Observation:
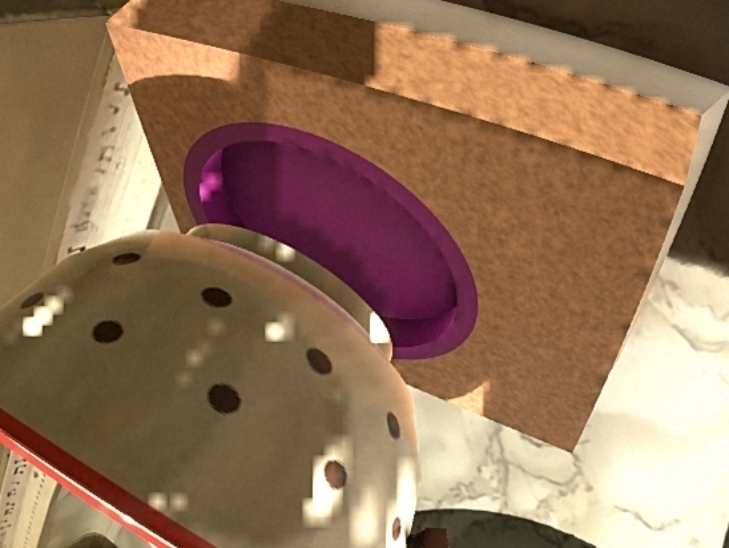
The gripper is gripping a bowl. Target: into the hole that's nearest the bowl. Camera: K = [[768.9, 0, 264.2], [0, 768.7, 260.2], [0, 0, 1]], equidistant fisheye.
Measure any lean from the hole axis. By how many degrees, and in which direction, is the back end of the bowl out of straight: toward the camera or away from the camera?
5°, away from the camera
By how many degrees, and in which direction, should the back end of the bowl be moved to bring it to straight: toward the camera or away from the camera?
5°, toward the camera
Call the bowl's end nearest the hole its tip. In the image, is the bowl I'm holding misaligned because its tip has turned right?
No
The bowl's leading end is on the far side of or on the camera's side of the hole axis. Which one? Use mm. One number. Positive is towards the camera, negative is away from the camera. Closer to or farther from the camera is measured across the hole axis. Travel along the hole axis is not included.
15.6
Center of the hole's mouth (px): (321, 254)
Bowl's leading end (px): (285, 302)
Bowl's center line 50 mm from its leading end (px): (165, 491)
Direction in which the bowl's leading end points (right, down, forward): [0.50, -0.77, 0.39]
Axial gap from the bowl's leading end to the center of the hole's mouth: 25.0 mm
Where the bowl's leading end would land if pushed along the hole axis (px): (337, 225)
